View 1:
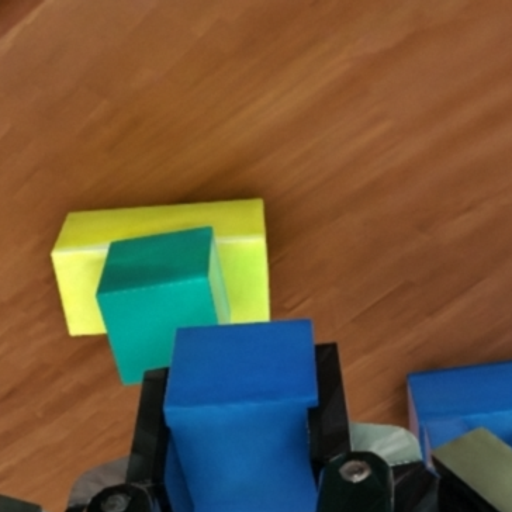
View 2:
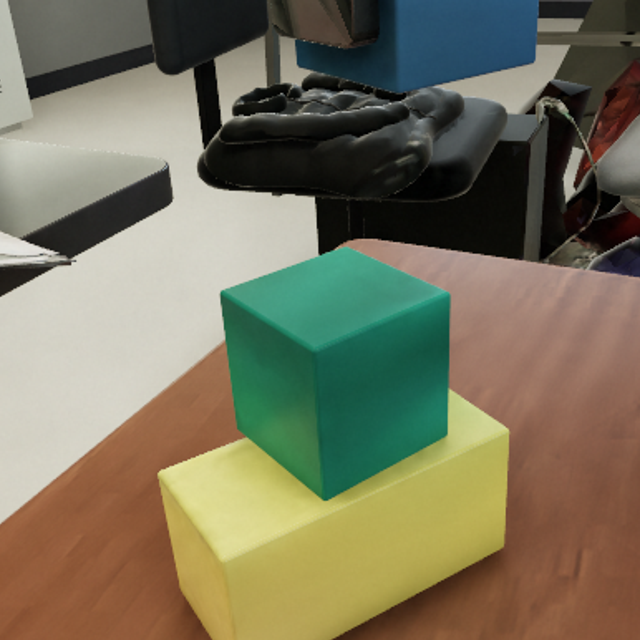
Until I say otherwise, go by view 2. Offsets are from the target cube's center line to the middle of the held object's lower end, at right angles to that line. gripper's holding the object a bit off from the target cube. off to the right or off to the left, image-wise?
to the right
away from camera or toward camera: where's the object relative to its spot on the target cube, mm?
away from camera, 19.0 mm
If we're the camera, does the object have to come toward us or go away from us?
toward us
